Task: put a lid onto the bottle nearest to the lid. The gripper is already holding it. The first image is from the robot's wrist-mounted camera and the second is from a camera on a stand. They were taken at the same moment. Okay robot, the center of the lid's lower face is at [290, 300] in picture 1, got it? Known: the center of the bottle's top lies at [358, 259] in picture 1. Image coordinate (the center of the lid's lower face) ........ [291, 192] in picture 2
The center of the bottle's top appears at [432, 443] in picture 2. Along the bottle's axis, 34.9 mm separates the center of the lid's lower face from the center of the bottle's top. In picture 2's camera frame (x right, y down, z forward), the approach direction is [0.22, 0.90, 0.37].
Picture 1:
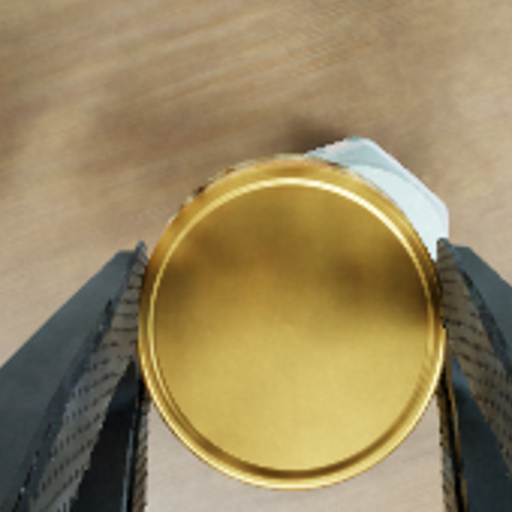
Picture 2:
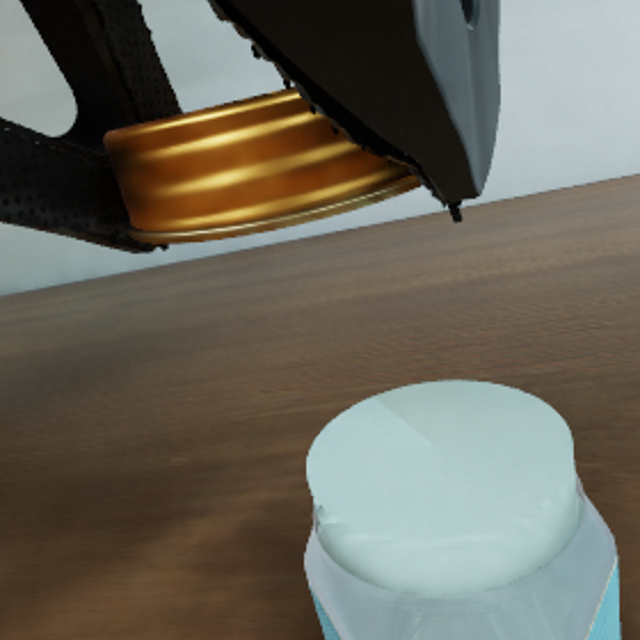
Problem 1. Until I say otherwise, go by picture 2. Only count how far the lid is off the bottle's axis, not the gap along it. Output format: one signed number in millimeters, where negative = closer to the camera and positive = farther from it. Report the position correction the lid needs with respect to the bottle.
-6.6
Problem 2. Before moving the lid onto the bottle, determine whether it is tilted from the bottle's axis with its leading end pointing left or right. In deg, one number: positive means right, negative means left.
-1
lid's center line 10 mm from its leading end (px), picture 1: [290, 321]
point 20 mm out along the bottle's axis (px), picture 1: [370, 283]
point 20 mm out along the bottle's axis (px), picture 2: [407, 304]
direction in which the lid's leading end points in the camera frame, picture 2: [0.21, 0.90, 0.39]
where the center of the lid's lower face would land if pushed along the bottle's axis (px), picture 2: [348, 432]
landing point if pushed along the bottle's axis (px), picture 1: [291, 252]
